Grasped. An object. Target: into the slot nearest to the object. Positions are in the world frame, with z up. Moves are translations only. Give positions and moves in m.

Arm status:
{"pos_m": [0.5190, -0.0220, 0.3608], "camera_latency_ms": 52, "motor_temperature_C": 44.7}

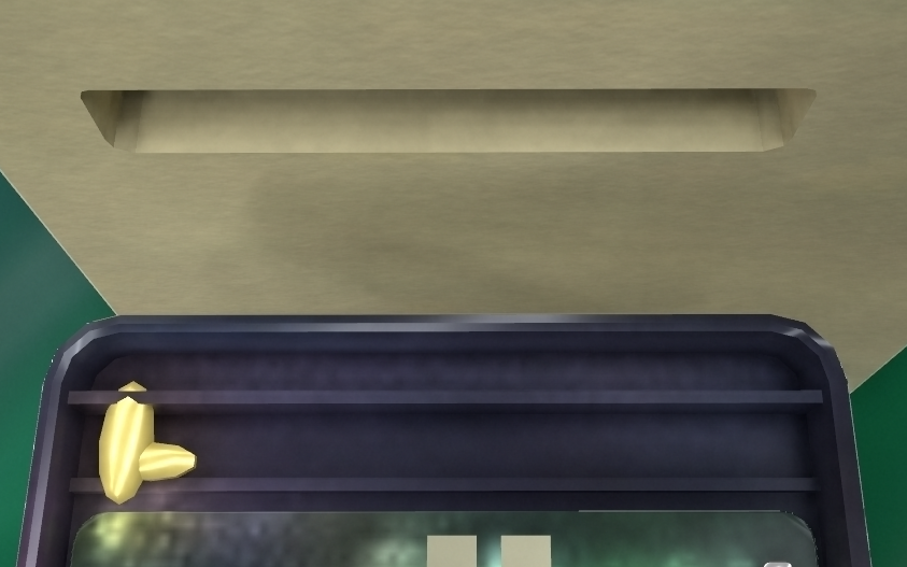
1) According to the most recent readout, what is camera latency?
52 ms
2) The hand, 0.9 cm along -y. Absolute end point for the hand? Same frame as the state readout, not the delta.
[0.5190, -0.0310, 0.3608]
